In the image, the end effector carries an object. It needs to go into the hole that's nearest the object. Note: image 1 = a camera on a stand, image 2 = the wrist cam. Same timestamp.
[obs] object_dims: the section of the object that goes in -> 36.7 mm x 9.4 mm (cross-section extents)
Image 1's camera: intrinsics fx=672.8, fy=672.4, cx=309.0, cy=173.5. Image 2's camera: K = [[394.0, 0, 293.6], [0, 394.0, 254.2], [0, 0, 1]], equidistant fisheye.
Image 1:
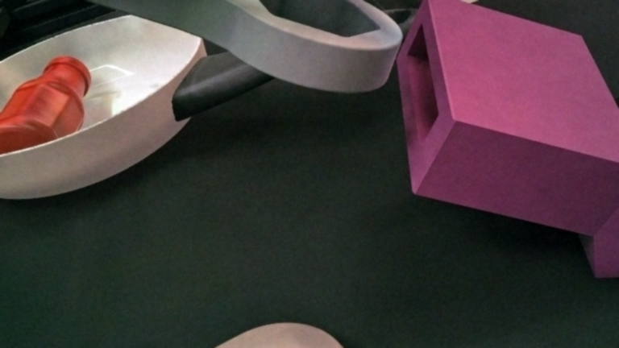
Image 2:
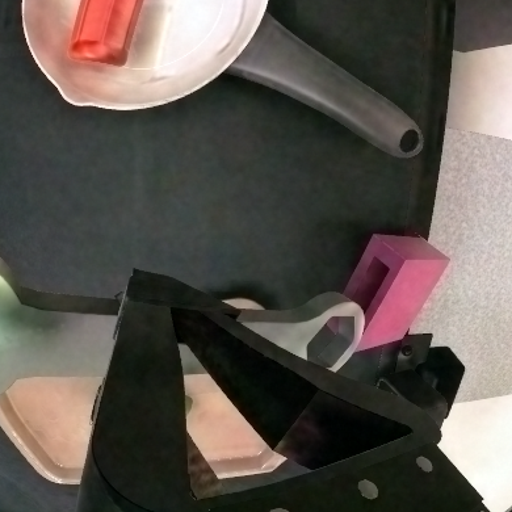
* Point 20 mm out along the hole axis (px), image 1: (338, 59)
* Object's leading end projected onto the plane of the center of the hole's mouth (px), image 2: (368, 332)
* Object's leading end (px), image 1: (395, 56)
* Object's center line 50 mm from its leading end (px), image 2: (263, 339)
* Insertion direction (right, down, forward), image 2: [0.75, 0.01, 0.67]
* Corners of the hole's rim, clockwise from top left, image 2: (374, 255), (390, 268), (352, 334), (339, 320)

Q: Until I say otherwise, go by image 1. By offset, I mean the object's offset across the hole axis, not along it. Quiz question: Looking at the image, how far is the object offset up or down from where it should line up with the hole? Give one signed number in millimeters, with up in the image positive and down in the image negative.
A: +3.8 mm
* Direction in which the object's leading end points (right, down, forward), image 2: [0.71, 0.13, 0.69]
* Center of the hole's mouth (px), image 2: (363, 296)
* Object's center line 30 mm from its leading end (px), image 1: (254, 11)
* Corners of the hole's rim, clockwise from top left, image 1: (421, 22), (438, 114), (419, 149), (406, 55)

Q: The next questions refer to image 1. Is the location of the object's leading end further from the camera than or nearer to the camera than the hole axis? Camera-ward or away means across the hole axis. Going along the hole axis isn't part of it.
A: Nearer

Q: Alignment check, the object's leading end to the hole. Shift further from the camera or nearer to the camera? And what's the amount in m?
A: Further, 0.0163 m
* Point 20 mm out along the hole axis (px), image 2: (334, 299)

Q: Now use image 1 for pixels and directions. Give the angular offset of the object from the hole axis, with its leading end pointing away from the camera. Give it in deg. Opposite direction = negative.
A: -7

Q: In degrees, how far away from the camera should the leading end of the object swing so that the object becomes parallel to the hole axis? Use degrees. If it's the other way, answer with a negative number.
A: 7
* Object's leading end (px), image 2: (351, 336)
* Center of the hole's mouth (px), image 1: (420, 81)

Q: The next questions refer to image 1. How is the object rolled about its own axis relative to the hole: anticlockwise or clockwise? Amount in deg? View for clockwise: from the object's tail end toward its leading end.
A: Anticlockwise, 11 degrees
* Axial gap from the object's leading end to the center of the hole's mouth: 0.0117 m
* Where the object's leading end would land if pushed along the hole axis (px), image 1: (448, 70)
